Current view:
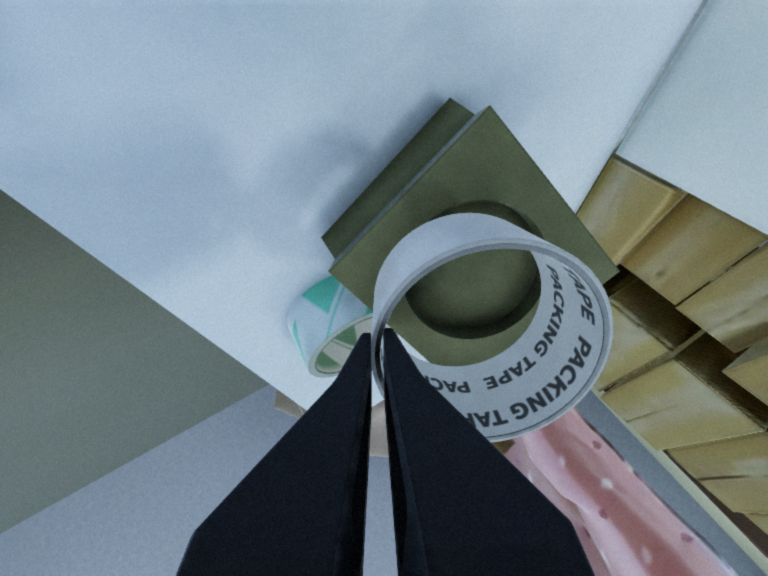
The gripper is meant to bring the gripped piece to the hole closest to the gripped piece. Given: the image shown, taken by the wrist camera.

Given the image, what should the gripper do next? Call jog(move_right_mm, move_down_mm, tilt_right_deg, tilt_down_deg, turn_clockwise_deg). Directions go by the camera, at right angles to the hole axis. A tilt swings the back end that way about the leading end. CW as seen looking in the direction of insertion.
jog(16.0, -1.7, 0, -2, 0)
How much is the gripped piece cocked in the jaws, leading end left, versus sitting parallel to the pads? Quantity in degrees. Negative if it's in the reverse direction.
-1
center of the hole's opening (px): x=475, y=275
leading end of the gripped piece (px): x=460, y=300
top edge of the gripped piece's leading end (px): x=469, y=212
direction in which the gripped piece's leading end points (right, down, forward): [0.00, -0.38, 0.92]
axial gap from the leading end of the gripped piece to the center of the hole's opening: 34 mm
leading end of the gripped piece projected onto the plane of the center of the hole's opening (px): x=447, y=277
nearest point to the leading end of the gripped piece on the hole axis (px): x=493, y=296
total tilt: 2°
